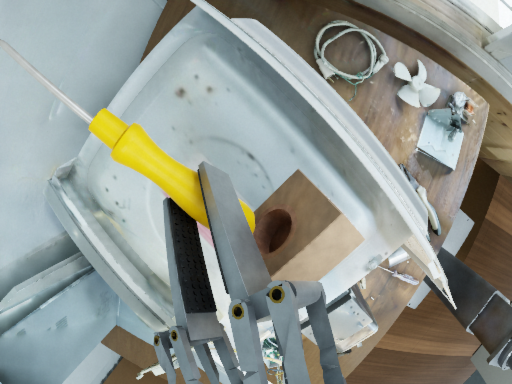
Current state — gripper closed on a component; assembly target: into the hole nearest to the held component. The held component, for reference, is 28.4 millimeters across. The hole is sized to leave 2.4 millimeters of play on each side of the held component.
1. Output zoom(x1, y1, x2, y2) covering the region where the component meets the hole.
zoom(90, 100, 320, 330)
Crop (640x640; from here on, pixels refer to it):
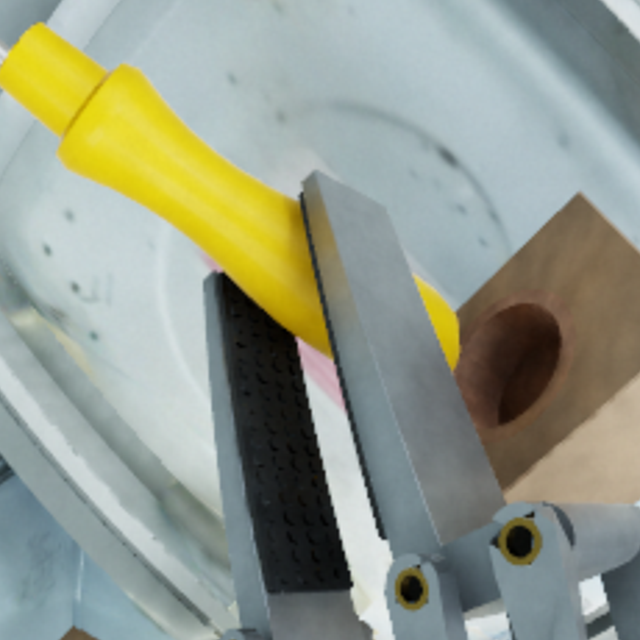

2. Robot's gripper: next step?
Shift the component 9 mm toward the top of the picture and 16 mm nearer to the camera. Then slide it straight in.

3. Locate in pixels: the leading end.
(439, 362)

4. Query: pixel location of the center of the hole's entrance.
(503, 363)

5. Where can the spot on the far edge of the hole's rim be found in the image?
(468, 341)

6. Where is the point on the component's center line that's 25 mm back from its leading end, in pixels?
(365, 313)

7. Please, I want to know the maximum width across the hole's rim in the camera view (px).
139

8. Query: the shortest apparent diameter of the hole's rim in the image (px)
90

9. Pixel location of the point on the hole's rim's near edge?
(545, 389)

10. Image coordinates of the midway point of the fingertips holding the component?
(293, 253)

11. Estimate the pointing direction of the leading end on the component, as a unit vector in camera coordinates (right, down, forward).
[0.68, 0.54, 0.50]

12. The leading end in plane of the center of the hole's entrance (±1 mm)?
no

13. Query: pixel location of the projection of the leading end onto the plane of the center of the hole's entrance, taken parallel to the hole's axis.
(450, 369)

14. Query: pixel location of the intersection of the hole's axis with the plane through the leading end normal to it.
(492, 355)

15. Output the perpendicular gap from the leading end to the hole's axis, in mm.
18
